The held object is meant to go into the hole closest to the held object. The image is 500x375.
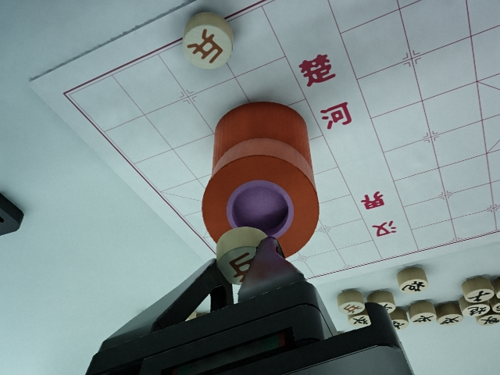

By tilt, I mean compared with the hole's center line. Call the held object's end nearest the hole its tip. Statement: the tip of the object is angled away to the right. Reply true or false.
false
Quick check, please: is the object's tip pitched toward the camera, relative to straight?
Yes
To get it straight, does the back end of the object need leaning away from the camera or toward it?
Toward the camera
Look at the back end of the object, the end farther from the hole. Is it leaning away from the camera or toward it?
Away
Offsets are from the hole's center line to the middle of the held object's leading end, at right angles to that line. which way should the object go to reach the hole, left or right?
right
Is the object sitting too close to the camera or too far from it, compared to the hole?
Too far
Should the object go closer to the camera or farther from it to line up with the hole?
Closer
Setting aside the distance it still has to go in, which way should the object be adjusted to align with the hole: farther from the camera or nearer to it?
Nearer
